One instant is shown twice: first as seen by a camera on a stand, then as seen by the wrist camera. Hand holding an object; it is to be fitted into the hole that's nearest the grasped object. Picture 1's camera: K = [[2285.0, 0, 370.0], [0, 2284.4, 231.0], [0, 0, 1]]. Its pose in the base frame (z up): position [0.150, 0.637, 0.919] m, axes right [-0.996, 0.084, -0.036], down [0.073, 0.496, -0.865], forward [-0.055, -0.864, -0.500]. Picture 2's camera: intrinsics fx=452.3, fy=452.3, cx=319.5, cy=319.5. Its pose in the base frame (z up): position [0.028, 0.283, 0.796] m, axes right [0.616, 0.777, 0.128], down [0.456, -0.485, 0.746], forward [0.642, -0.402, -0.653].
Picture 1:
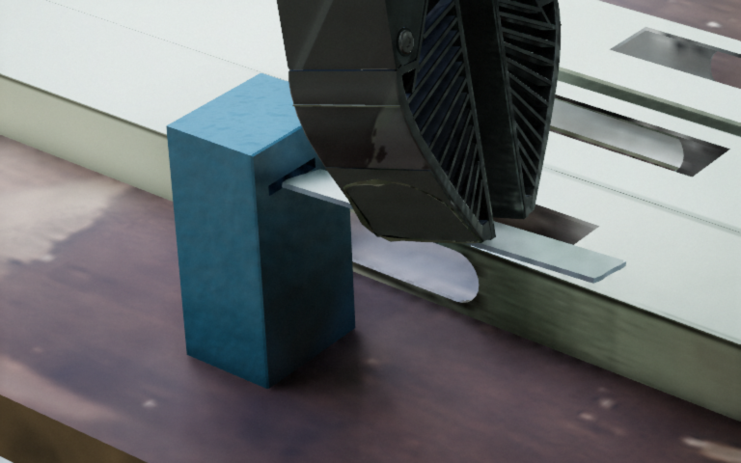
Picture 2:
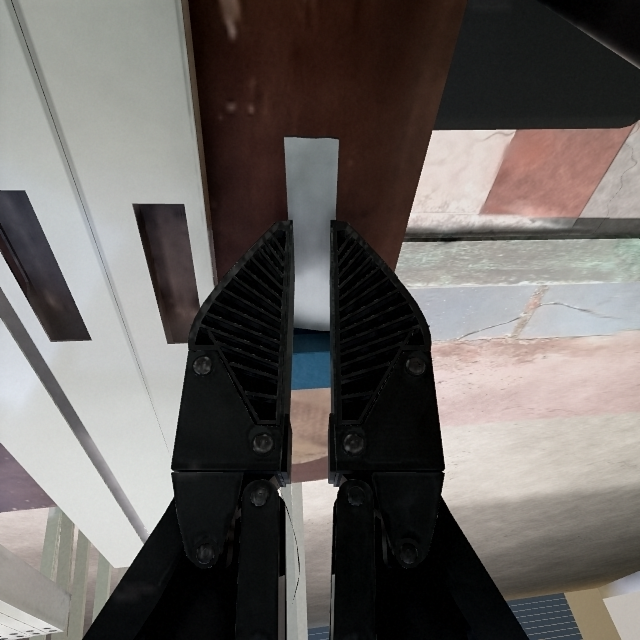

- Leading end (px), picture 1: [299, 177]
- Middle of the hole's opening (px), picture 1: [292, 176]
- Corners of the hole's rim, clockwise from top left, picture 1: [268, 185], [314, 157], [315, 167], [269, 196]
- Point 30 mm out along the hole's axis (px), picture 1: [403, 216]
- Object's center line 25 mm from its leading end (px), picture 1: [397, 207]
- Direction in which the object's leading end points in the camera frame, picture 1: [-0.83, -0.26, 0.50]
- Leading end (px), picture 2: [312, 328]
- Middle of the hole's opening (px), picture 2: [311, 331]
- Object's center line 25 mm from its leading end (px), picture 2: [312, 280]
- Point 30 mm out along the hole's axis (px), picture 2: [317, 273]
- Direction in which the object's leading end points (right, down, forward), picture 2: [-0.01, 0.66, 0.75]
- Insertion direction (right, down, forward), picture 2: [-0.08, 0.66, 0.74]
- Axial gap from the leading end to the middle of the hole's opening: 2.0 mm
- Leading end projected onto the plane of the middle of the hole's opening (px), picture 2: [311, 332]
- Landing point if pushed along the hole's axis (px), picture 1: [292, 174]

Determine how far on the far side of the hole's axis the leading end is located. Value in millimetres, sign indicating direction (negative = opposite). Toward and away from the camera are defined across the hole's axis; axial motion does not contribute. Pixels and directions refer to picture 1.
-0.2

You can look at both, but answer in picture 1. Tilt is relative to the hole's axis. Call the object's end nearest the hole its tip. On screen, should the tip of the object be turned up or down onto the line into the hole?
up

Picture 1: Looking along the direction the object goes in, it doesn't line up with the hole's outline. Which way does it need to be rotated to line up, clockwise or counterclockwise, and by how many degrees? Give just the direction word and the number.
counterclockwise 13.2

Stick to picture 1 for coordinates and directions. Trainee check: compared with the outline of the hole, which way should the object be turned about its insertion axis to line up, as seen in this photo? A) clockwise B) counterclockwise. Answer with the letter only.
B

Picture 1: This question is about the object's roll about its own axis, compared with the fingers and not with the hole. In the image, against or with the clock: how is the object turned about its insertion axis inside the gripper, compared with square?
with the clock

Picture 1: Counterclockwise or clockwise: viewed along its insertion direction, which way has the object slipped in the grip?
It has slipped clockwise in the grip.

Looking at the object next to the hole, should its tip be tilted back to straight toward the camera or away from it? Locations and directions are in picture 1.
Its tip should be tilted back away from the camera.

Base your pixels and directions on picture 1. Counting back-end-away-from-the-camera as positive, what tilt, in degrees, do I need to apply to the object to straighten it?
-3.4 degrees
